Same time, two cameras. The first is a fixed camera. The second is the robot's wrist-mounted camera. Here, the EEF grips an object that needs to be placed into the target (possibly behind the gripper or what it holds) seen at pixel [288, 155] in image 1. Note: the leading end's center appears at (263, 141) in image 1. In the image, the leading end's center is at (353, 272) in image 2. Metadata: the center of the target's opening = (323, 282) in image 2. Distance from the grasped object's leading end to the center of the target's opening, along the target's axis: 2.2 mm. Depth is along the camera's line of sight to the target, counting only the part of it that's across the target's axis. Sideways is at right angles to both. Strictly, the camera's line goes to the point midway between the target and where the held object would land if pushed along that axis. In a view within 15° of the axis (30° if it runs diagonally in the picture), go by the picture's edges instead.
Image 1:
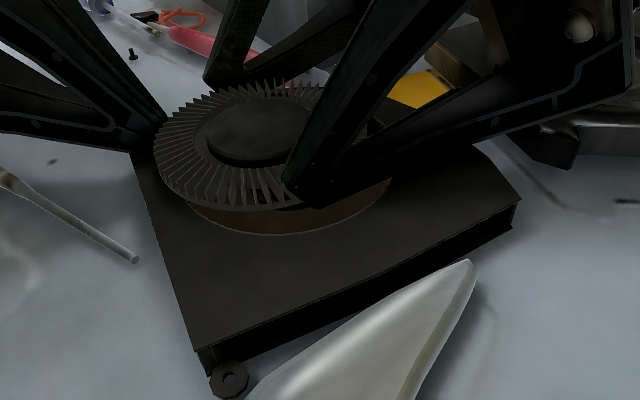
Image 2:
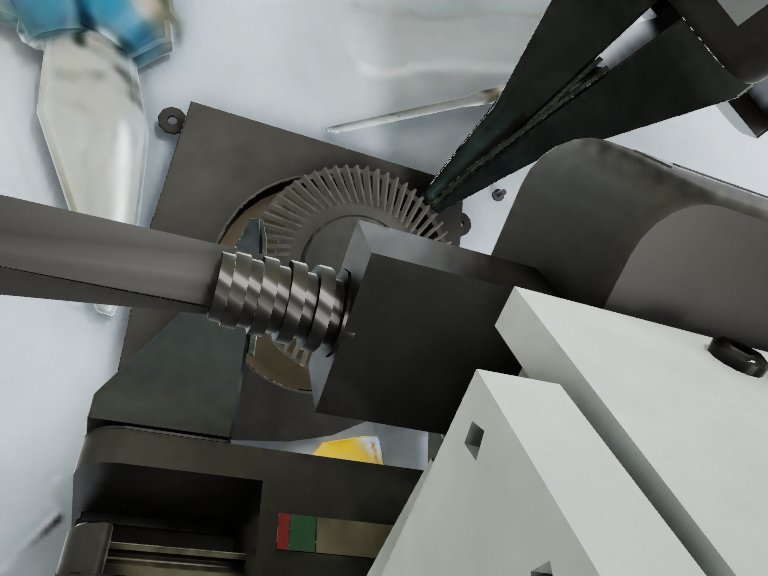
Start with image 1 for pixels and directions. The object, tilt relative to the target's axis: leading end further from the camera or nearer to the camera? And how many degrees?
nearer, 1°
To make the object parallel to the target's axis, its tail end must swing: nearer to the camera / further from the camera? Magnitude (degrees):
nearer, 1°
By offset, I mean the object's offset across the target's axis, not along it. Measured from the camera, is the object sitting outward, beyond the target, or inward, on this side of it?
Outward
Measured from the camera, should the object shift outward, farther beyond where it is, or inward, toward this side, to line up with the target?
Inward
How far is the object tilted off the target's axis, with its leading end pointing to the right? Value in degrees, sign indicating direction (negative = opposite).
-1
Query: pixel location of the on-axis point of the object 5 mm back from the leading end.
(260, 126)
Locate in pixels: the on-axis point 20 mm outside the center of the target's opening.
(279, 91)
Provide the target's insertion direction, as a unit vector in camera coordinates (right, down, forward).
[0.06, 0.73, 0.68]
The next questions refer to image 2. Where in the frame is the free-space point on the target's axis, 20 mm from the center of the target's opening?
(340, 272)
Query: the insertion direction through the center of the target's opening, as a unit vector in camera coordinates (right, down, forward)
[-0.30, 0.12, 0.95]
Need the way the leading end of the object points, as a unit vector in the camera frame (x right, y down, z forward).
[-0.31, 0.09, 0.95]
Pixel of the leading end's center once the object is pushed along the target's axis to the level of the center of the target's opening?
(351, 273)
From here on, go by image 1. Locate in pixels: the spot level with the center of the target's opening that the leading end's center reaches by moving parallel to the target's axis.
(264, 147)
